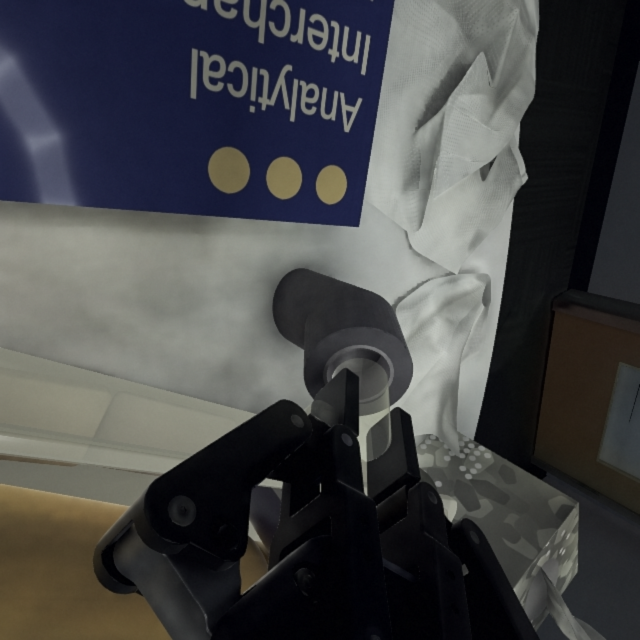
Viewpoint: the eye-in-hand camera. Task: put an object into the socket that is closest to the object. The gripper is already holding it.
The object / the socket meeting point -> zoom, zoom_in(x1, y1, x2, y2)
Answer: zoom_in(270, 310, 430, 470)
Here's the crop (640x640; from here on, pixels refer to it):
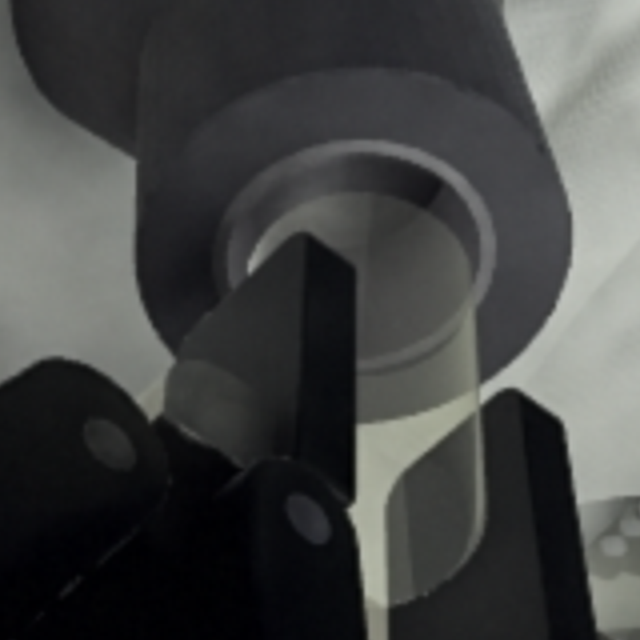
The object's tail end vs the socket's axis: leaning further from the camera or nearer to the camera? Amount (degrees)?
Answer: nearer, 2°
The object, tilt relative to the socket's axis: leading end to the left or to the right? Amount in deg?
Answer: right, 6°
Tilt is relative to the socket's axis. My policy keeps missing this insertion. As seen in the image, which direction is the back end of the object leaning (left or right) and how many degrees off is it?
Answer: Left, 6 degrees
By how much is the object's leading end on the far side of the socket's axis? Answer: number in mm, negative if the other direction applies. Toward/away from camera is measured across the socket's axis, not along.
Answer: 0.5
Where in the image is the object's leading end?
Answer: (359, 287)
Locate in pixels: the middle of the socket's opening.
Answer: (354, 259)
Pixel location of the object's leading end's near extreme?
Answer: (344, 192)
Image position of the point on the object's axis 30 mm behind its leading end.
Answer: (357, 462)
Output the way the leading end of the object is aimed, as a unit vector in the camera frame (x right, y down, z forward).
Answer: [0.09, -0.47, 0.88]
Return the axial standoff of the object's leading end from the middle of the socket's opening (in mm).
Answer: 4.8 mm
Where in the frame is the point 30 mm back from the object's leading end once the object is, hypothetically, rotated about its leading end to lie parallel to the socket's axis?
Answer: (388, 467)
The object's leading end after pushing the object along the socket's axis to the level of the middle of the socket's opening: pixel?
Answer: (355, 262)
